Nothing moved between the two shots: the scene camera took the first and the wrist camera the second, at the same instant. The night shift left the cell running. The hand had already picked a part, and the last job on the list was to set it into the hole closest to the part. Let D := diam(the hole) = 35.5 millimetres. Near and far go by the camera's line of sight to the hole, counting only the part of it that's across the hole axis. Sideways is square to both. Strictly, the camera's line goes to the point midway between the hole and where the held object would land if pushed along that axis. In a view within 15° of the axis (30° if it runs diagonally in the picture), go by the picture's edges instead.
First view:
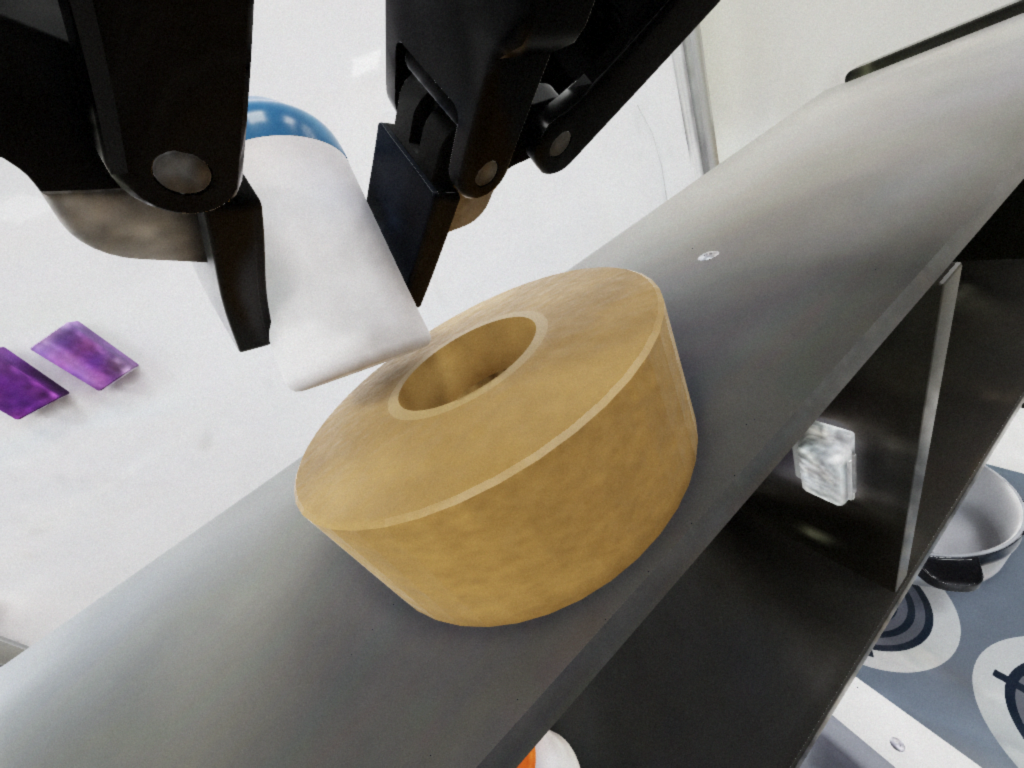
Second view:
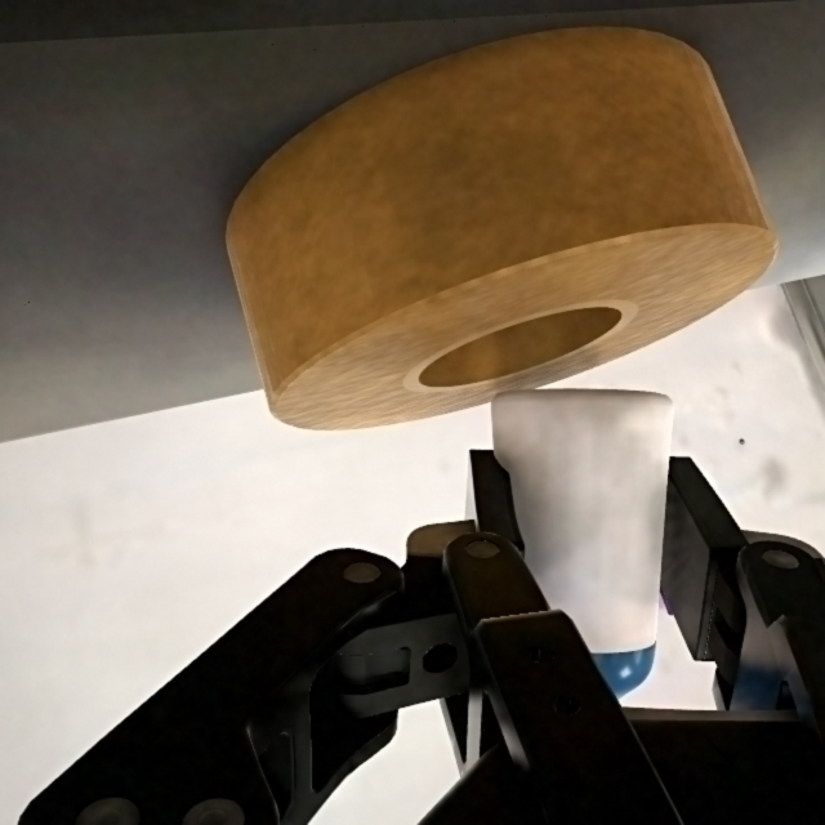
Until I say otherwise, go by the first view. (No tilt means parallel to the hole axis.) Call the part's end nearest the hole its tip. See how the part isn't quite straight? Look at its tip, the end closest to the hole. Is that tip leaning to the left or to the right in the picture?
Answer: Left
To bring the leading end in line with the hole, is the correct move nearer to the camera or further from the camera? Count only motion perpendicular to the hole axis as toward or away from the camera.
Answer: Nearer
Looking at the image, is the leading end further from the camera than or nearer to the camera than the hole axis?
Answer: Further
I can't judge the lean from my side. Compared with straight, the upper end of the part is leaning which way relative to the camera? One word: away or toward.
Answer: away
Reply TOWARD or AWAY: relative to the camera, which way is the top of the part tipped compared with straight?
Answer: AWAY
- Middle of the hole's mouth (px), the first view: (465, 358)
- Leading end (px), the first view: (367, 367)
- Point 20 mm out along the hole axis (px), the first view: (416, 279)
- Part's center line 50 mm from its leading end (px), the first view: (275, 158)
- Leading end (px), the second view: (580, 393)
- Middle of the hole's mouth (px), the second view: (519, 350)
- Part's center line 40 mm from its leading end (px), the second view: (577, 602)
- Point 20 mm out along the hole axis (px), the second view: (555, 463)
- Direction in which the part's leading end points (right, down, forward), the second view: [0.02, -1.00, 0.04]
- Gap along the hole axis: 6.8 mm
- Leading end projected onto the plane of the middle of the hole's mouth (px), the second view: (569, 360)
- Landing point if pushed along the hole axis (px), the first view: (384, 388)
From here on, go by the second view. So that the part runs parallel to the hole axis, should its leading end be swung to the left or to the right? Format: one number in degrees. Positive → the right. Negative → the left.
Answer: -19
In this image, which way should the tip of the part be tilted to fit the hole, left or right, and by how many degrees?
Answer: Left, 19 degrees
